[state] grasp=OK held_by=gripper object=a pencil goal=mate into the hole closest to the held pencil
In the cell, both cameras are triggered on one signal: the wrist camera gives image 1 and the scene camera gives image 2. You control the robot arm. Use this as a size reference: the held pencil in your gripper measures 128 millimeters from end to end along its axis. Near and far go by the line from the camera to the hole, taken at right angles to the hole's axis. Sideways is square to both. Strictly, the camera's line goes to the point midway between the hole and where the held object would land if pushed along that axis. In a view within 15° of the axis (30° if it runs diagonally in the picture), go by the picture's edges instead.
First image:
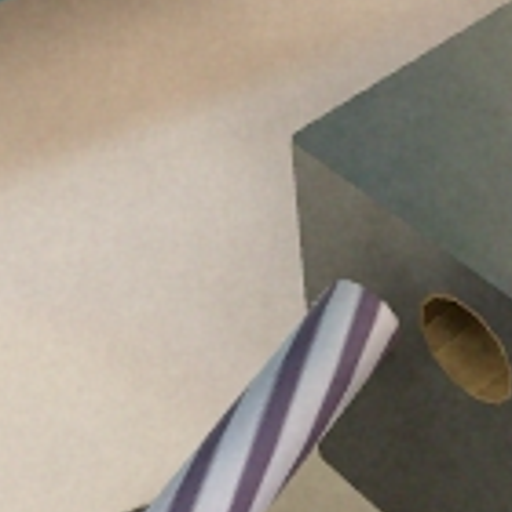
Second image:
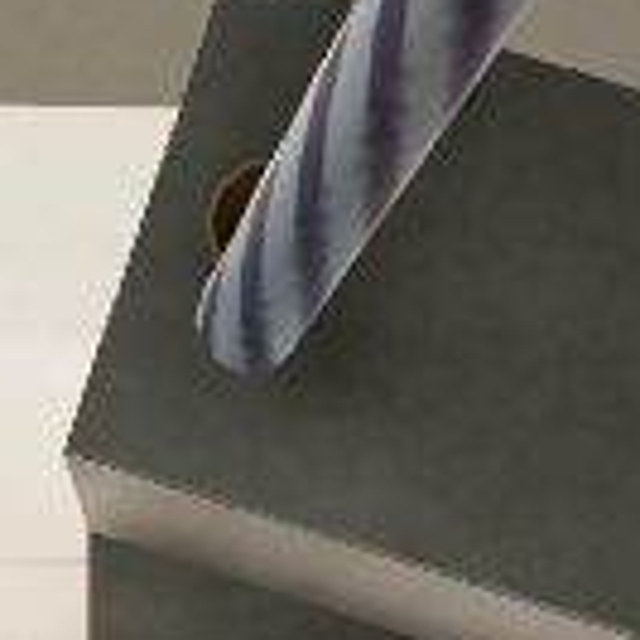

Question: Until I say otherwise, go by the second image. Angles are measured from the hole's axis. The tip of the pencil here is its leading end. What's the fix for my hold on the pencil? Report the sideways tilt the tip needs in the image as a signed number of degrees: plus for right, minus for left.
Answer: 8.7°

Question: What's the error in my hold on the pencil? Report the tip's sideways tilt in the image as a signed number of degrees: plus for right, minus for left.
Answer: -8.7°

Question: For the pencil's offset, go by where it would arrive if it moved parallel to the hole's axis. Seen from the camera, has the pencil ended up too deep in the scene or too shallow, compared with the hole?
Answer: Too shallow

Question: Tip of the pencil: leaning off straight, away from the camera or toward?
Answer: Toward

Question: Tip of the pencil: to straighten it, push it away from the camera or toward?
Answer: Away

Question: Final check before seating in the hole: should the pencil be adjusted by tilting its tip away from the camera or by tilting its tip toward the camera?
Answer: It should be adjusted by tilting its tip 12.0° away from the camera.

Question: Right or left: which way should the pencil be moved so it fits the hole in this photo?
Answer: right
